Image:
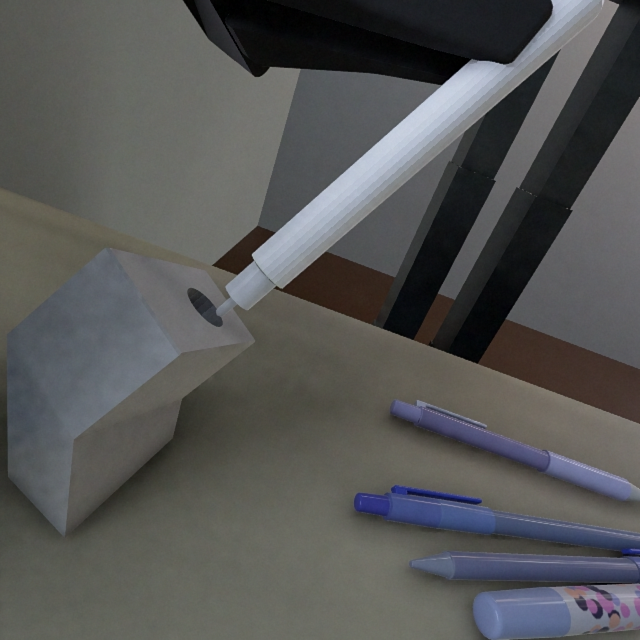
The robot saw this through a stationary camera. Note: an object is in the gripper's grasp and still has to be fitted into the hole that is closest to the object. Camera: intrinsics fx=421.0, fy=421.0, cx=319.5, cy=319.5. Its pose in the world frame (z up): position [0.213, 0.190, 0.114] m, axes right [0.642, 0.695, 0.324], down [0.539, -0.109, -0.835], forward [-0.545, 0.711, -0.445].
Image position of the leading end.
(217, 315)

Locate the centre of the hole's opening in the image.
(205, 307)

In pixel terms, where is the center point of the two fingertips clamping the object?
(522, 55)

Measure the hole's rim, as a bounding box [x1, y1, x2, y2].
[187, 287, 222, 326]

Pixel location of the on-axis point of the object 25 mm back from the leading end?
(287, 253)

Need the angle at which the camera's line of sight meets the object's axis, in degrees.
72 degrees

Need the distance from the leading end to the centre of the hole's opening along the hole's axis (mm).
1.8 mm

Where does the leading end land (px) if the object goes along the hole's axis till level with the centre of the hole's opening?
(212, 319)

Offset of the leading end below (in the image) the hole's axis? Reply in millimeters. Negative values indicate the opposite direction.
3.6

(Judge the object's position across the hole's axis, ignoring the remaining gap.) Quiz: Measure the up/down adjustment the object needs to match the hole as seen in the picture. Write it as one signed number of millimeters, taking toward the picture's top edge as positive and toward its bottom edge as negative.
+3.6 mm

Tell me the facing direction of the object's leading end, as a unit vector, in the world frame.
[-0.22, -0.50, -0.84]

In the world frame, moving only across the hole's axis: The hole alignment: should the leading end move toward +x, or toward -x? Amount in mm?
-x, 3.9 mm

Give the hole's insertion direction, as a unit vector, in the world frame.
[-0.26, -0.50, -0.82]

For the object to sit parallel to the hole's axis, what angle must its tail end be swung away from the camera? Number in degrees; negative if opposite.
-1

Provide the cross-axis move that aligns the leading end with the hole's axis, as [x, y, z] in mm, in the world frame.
[-3.9, -0.2, 1.4]
